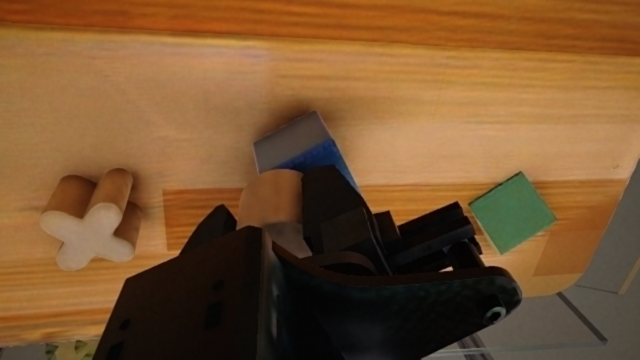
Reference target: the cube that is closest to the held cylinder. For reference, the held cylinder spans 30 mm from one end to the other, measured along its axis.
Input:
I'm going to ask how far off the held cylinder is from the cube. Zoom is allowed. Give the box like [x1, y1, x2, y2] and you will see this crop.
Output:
[70, 10, 410, 350]
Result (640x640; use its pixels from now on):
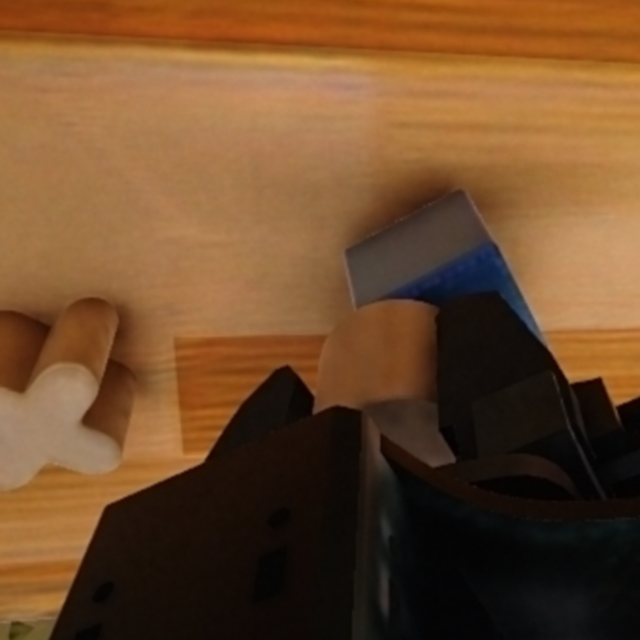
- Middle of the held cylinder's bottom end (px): (399, 367)
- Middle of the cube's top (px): (460, 343)
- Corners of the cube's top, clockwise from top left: (352, 320), (496, 243), (559, 365), (428, 433)
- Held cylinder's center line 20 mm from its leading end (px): (401, 434)
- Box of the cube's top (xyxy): [352, 243, 559, 433]
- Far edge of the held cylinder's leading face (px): (419, 428)
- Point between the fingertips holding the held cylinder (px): (396, 380)
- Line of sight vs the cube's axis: 34°
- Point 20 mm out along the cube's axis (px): (483, 406)
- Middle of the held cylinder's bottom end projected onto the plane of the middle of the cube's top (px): (398, 360)
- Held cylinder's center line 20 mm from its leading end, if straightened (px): (415, 433)
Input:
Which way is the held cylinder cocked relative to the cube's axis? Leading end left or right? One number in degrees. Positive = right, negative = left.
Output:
+7
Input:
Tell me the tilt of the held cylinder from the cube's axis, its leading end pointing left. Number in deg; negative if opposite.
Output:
-7
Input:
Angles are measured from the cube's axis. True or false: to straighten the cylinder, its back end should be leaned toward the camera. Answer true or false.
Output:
false
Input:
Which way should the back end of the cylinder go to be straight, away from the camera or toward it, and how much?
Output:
Away from the camera, 2 degrees.
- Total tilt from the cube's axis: 7°
